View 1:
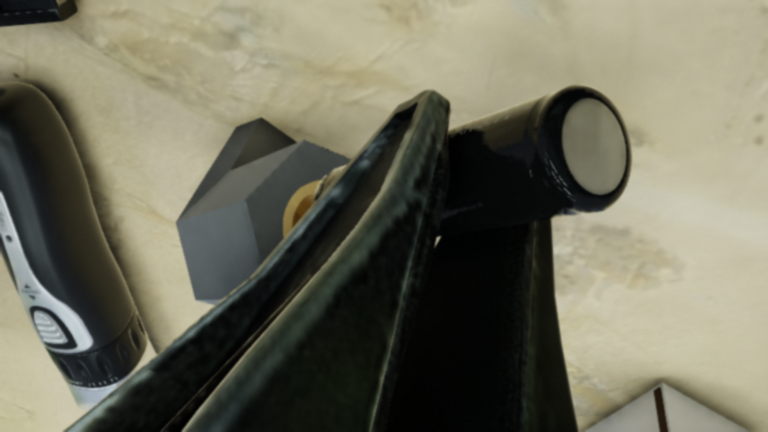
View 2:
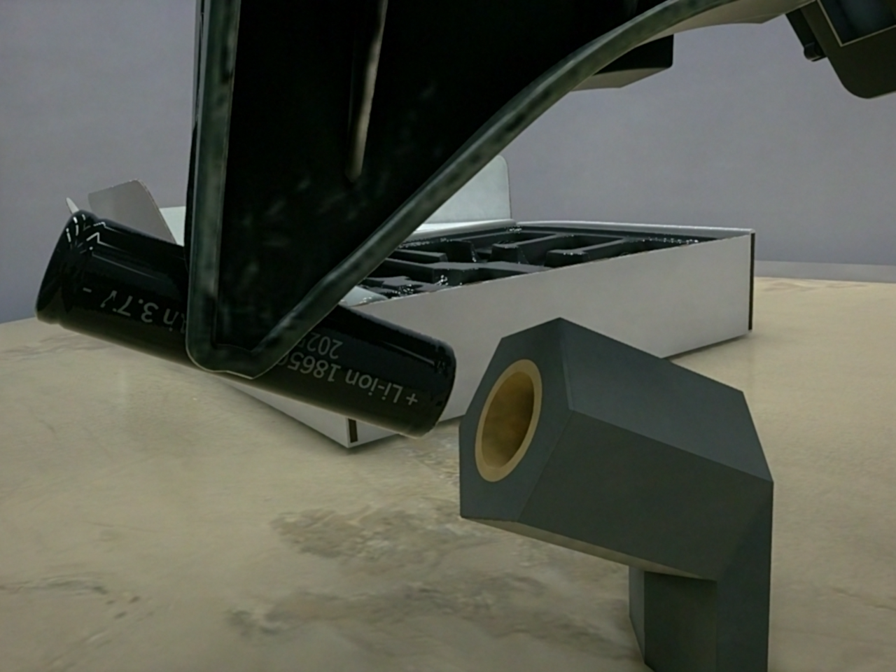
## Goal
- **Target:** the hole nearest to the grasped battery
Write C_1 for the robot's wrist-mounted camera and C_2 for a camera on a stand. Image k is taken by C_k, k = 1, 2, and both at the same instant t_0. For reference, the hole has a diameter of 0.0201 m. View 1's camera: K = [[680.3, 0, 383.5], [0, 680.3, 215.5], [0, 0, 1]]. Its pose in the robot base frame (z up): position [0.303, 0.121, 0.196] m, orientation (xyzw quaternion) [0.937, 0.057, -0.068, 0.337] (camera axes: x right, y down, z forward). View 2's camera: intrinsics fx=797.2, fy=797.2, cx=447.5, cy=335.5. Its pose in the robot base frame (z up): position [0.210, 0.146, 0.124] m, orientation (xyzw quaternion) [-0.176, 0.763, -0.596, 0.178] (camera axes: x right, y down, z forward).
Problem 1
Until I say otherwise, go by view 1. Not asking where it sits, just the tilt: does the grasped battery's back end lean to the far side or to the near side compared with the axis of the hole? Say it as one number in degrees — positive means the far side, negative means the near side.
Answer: -1
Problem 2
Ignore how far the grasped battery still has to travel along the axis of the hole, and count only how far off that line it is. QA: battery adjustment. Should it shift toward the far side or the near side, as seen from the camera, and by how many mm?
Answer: Far side, 5.4 mm
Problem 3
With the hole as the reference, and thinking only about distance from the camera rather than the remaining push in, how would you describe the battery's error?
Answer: Closer to the camera than the target
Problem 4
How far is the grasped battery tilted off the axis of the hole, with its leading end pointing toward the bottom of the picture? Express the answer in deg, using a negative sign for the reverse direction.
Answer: 0
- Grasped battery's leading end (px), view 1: [346, 208]
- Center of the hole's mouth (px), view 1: [328, 230]
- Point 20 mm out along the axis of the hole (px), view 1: [374, 221]
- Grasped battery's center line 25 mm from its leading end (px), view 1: [415, 192]
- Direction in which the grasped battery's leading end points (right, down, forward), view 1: [-0.57, 0.11, 0.82]
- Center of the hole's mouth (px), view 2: [506, 419]
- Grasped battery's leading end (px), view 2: [437, 392]
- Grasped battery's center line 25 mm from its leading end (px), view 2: [309, 347]
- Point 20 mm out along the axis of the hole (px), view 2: [417, 388]
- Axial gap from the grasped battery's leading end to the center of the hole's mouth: 18.4 mm
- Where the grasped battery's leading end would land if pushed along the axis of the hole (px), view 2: [522, 421]
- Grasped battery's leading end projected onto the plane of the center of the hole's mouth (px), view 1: [306, 218]
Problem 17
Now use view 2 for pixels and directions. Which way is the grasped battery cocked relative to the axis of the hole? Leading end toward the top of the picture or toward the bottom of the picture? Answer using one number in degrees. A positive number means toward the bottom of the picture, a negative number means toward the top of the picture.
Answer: 0
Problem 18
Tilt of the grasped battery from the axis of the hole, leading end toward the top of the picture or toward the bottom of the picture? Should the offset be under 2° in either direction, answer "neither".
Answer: neither
